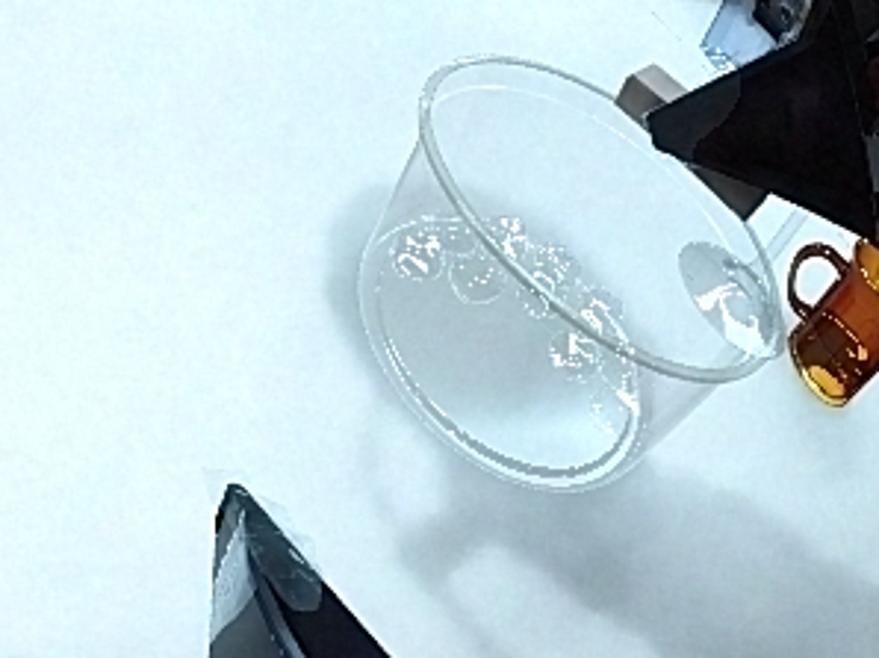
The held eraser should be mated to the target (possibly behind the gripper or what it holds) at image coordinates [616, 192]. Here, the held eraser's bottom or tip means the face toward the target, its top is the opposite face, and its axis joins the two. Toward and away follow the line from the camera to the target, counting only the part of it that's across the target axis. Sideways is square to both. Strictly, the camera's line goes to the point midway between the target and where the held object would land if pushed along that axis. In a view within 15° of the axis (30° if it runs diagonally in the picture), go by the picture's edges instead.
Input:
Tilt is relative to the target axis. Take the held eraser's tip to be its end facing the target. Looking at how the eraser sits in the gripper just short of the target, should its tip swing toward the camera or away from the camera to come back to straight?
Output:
Its tip should swing 4° toward the camera.
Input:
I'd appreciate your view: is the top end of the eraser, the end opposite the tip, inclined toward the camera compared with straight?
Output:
Yes
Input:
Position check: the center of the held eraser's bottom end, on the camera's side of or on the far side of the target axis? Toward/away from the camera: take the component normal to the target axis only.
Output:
Camera's side
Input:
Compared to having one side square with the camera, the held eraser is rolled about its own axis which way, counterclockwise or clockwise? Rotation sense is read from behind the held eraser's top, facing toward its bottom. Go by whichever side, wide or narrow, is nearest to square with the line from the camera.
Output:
Clockwise
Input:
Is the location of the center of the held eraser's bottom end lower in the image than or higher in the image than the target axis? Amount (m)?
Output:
0.013 m lower
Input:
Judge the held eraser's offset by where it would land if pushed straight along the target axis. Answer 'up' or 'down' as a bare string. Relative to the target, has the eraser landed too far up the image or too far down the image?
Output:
down
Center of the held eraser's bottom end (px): [690, 152]
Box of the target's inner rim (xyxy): [431, 60, 774, 366]
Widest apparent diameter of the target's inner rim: 417 px
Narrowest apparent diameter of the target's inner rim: 193 px
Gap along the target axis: 0.041 m
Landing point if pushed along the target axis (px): [620, 253]
